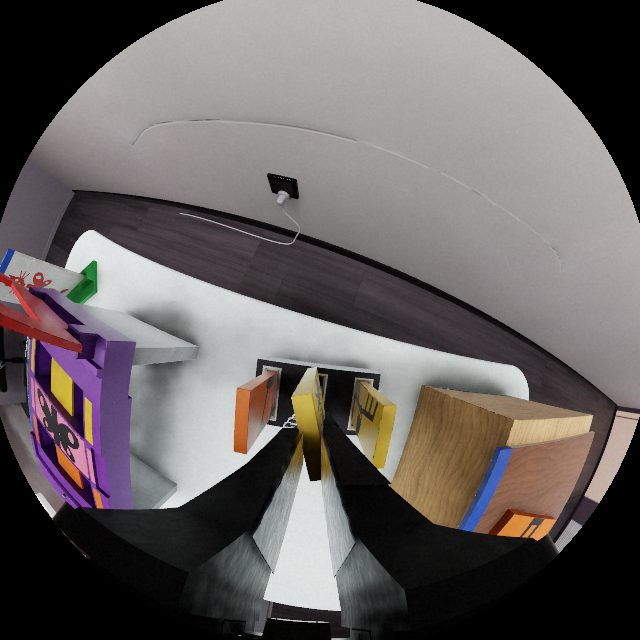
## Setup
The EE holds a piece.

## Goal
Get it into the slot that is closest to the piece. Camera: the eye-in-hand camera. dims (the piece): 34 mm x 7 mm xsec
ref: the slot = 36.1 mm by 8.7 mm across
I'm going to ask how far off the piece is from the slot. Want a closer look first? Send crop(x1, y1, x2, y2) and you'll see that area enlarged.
crop(200, 330, 360, 490)
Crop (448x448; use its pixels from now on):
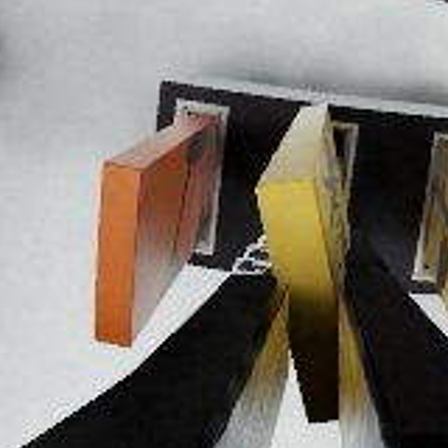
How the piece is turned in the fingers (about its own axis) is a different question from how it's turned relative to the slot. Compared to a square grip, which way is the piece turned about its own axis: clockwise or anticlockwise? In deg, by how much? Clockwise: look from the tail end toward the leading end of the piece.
anticlockwise, 13°
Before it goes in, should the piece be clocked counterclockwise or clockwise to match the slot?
clockwise
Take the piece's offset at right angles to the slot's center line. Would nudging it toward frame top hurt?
Yes
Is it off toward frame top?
Yes
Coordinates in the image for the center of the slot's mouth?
(321, 197)
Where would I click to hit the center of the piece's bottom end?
(325, 168)
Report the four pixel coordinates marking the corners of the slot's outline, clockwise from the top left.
(310, 125), (350, 130), (333, 265), (294, 261)
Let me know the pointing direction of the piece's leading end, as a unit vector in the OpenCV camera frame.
[0.00, 0.11, 0.99]
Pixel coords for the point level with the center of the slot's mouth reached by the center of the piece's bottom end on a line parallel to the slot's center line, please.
(325, 168)
